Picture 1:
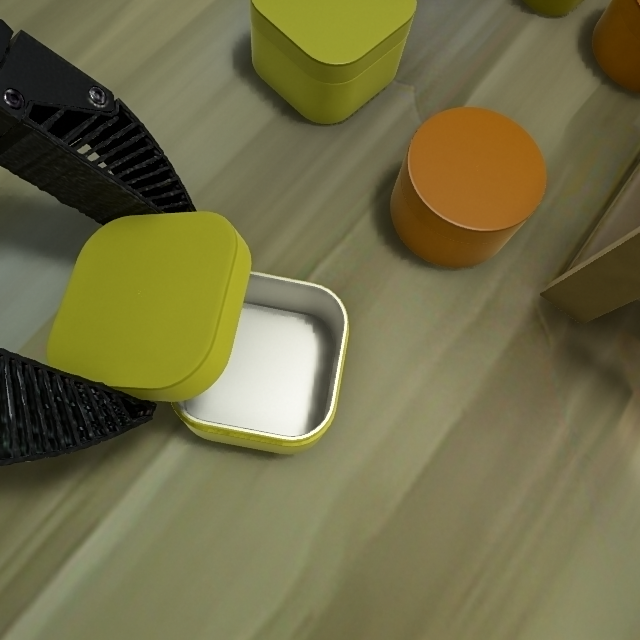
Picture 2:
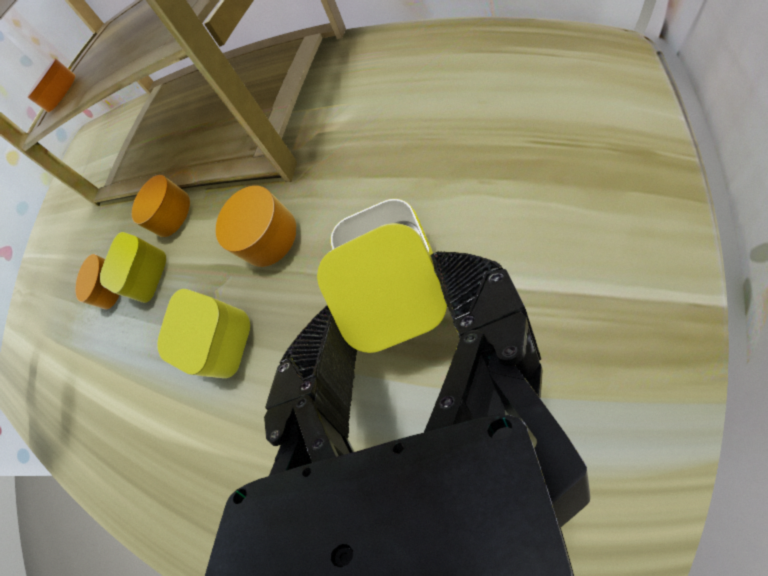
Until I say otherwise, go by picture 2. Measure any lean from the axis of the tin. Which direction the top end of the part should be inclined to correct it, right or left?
It should be inclined to the left.

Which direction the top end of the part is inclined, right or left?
It is inclined to the right.

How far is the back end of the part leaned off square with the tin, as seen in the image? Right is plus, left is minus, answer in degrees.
3.6°

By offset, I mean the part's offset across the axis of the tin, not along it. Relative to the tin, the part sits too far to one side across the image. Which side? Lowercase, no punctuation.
right

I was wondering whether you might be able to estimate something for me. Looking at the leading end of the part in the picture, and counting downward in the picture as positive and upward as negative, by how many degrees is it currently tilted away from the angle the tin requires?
-24.8°

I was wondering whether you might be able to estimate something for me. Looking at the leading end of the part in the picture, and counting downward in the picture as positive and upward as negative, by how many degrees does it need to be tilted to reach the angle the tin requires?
+24.8°

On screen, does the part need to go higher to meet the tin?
Yes

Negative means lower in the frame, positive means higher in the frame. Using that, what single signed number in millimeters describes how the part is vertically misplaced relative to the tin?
-30.2 mm
